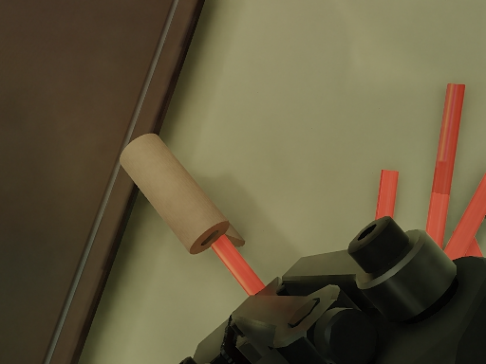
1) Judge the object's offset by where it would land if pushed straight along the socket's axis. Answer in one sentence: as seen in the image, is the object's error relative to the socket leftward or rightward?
Its error is rightward.

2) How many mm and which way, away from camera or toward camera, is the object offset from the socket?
2 mm away from the camera.
